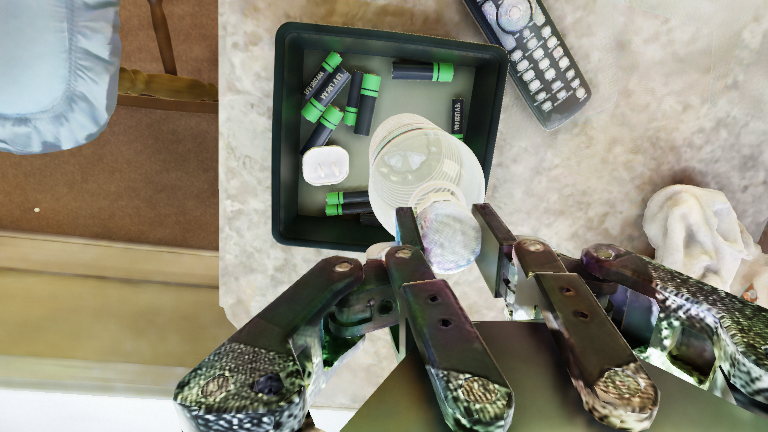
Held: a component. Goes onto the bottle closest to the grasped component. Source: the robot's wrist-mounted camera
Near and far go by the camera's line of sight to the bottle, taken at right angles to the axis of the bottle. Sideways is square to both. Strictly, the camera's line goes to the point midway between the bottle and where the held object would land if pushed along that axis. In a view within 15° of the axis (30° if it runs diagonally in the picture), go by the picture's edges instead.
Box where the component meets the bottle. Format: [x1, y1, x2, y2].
[380, 170, 490, 280]
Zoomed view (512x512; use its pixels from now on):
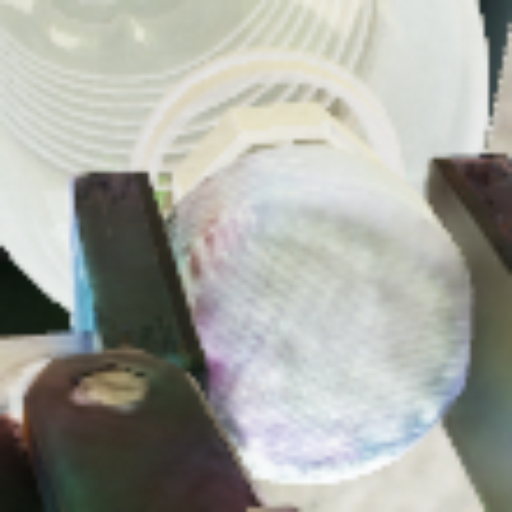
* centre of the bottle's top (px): (289, 227)
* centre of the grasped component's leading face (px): (294, 294)
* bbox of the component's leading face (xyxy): [138, 144, 449, 436]
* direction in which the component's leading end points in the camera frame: [-0.06, -0.33, 0.94]
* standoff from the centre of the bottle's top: 20.0 mm
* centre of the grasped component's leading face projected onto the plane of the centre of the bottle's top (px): (257, 219)
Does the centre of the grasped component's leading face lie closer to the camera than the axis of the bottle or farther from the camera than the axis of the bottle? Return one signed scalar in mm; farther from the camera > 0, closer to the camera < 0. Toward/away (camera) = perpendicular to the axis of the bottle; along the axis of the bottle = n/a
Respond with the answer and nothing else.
-2.2
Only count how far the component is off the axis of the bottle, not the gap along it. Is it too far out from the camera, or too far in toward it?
Too far in toward the camera, 2.2 mm.
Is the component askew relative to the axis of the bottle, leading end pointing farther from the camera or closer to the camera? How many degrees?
closer, 1 degree
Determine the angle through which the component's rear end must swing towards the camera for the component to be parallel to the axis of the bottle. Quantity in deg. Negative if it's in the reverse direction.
1
